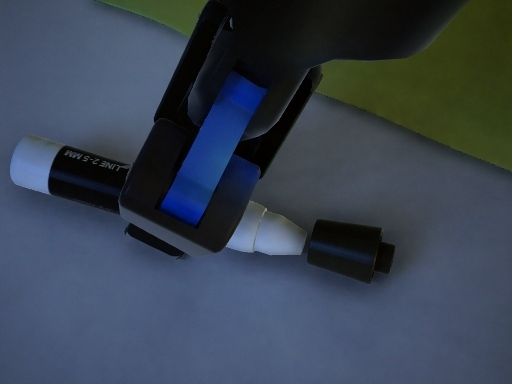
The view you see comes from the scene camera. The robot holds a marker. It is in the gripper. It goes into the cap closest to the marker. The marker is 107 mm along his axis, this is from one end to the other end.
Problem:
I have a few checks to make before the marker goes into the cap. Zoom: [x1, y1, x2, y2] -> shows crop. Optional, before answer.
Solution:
[210, 190, 350, 330]
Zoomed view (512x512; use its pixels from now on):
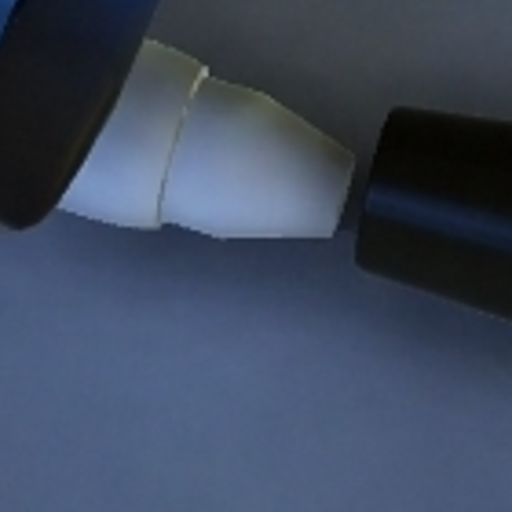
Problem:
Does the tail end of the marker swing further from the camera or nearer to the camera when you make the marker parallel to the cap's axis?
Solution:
further
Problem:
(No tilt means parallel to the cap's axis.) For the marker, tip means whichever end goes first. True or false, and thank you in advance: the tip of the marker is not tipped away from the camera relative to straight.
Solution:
False
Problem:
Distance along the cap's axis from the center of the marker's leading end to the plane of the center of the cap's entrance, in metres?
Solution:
0.0031 m
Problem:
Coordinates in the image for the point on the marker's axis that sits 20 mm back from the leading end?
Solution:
(143,136)
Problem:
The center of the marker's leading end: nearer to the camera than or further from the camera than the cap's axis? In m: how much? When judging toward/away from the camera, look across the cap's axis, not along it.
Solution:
Unclear from this view: somewhere between 0.0020 m nearer and 0.0110 m further. I'd look again from closer, or from another side.
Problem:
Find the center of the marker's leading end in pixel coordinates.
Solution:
(343,195)
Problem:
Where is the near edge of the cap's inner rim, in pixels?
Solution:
(367,184)
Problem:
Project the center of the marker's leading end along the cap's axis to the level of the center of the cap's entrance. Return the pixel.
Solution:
(375,203)
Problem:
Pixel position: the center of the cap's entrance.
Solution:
(376,187)
